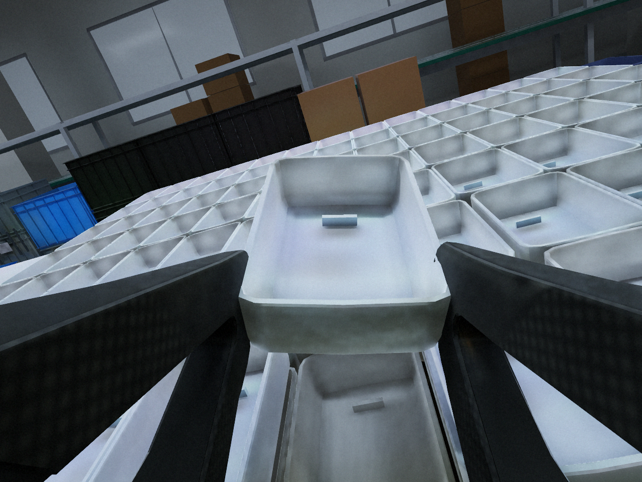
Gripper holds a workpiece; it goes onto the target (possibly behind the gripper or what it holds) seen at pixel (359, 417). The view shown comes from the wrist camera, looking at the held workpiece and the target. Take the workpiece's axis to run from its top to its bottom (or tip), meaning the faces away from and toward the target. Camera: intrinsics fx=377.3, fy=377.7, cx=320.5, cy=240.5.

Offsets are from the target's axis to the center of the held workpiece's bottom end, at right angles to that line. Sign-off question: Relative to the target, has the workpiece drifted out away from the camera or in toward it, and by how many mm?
Out away from the camera, 12 mm
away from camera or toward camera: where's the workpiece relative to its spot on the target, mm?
away from camera, 12 mm
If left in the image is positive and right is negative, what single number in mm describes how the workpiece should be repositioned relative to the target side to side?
+8 mm
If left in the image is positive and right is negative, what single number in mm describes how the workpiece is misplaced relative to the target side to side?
-8 mm
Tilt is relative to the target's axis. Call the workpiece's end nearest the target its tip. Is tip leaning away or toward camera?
away
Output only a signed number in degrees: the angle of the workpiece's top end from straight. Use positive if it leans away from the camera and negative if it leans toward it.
-16
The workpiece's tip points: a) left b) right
a
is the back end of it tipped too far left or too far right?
right
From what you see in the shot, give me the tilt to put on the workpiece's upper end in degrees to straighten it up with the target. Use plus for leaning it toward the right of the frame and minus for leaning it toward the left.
-12°
